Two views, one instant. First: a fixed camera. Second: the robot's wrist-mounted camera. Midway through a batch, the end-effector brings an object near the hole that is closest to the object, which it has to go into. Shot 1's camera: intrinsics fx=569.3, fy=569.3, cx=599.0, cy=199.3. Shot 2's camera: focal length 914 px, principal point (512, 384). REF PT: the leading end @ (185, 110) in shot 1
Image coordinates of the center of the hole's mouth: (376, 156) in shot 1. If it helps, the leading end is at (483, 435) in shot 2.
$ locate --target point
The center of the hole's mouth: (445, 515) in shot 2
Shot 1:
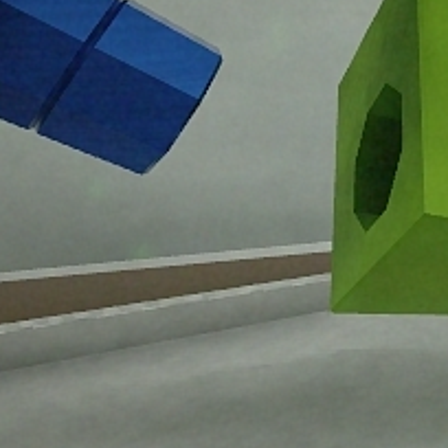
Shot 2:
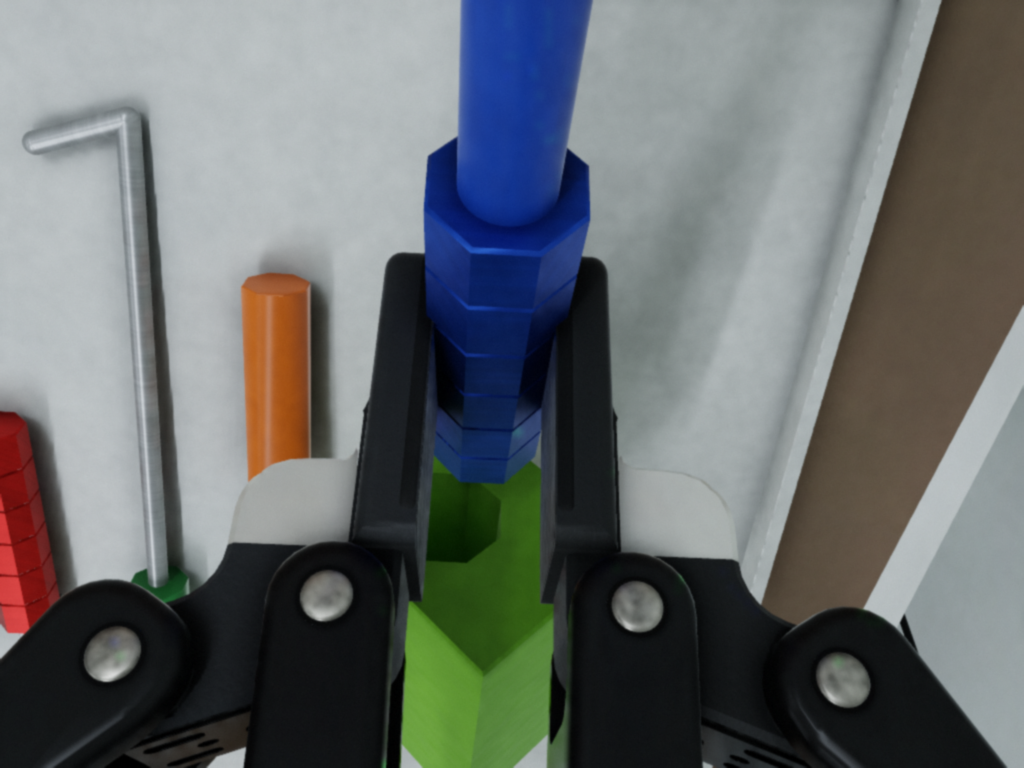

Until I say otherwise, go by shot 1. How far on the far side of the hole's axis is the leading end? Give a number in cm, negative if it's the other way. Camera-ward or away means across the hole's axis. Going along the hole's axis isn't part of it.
0.49

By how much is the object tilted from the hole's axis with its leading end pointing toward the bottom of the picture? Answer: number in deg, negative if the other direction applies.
18

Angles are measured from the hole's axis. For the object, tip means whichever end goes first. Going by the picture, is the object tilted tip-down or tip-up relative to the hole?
tip-down

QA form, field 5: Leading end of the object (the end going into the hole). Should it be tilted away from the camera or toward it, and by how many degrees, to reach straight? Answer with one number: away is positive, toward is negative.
-5°

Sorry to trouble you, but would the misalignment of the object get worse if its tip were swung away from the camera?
Yes
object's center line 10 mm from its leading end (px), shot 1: (81, 61)
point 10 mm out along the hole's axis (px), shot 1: (292, 141)
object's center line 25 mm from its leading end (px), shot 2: (491, 358)
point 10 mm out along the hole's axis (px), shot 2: (448, 477)
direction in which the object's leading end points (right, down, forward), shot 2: [-0.07, 0.46, 0.89]
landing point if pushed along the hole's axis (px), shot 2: (475, 517)
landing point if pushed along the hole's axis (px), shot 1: (367, 145)

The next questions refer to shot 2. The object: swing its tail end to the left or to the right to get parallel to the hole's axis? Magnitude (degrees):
1° right

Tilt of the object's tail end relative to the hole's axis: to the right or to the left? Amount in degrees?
1° left
